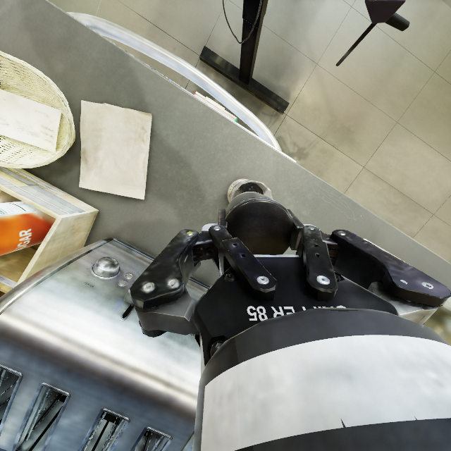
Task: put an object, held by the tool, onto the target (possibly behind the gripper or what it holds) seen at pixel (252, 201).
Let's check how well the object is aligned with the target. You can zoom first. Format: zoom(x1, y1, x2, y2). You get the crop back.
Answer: zoom(190, 170, 300, 280)
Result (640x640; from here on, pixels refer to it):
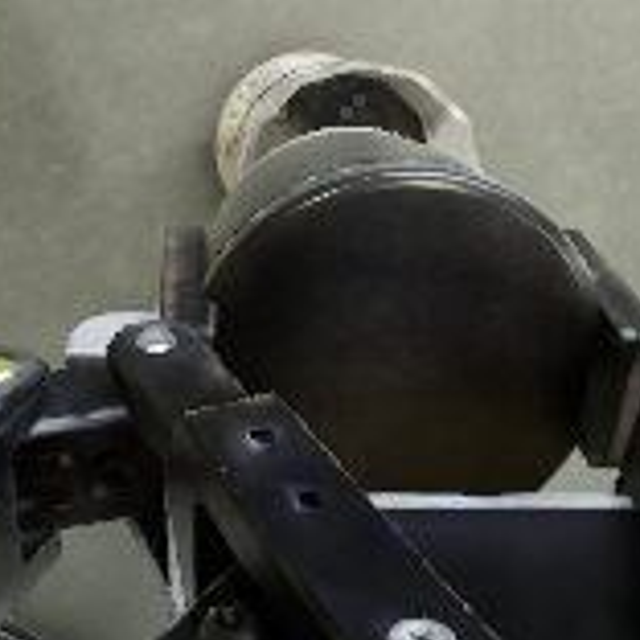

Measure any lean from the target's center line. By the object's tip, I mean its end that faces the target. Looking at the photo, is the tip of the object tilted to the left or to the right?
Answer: To the left.

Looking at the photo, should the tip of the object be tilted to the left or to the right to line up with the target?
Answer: To the right.

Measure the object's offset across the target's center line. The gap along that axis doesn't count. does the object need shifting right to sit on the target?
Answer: yes

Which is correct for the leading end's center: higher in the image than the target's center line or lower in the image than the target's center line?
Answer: Lower

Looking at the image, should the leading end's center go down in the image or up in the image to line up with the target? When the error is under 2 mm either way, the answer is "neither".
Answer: Up

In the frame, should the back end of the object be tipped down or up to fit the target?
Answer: up

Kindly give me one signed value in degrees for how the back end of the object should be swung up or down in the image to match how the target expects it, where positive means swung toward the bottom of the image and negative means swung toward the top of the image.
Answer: -9°
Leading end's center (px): (342, 261)
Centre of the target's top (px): (360, 185)
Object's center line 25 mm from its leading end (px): (363, 310)
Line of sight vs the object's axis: 20°
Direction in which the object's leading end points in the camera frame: [-0.01, -0.38, 0.93]

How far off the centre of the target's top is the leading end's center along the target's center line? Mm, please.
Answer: Hard to tell when looking along the axis: roughly 14 to 36 mm. A look from the side would help.
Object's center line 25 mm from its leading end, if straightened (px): (359, 287)
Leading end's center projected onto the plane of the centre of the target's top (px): (331, 244)
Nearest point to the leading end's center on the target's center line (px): (374, 197)
